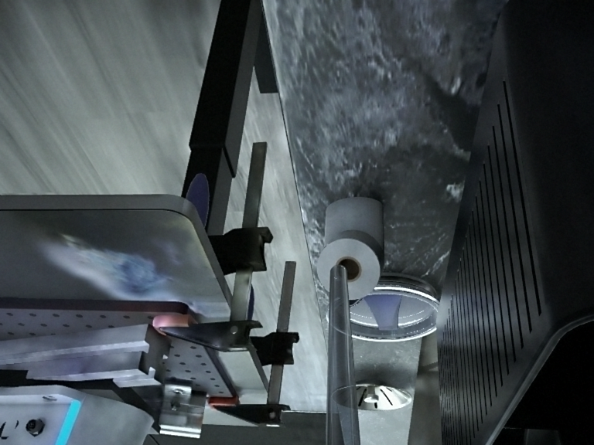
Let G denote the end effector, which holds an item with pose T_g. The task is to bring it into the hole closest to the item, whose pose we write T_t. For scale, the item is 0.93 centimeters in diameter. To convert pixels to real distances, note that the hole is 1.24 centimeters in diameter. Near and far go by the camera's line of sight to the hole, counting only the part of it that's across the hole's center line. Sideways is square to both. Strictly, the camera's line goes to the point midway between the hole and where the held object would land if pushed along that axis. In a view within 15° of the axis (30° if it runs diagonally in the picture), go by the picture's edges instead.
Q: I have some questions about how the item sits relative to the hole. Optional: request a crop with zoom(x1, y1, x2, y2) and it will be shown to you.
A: zoom(300, 230, 400, 330)
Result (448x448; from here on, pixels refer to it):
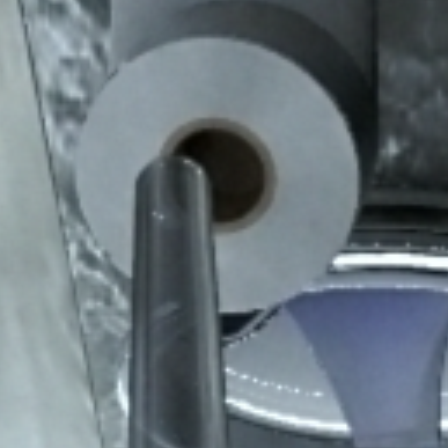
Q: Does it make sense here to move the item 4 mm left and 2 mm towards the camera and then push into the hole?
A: No. That move goes the wrong way. Swing the item's back end 8° left and 8° away from the camera, pivoting on its leading end. Shift the item 4 mm right and 2 mm towards the camera. Then push it straight in.
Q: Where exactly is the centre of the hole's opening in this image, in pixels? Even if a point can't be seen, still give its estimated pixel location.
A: (215, 176)
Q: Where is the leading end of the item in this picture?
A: (172, 191)
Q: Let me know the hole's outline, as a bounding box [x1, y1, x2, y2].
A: [166, 128, 265, 223]
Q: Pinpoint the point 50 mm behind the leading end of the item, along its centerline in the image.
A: (175, 318)
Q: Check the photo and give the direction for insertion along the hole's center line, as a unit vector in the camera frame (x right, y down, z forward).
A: [0.25, -0.22, 0.94]
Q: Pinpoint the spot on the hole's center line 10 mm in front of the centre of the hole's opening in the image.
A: (201, 200)
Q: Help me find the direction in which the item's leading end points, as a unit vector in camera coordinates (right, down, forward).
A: [0.06, -0.18, 0.98]
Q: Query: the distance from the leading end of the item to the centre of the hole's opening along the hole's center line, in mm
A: 7 mm
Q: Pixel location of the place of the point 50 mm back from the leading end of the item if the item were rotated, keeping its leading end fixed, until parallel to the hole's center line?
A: (83, 335)
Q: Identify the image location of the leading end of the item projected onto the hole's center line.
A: (206, 192)
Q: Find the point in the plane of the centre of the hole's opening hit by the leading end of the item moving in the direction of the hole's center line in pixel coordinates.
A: (182, 175)
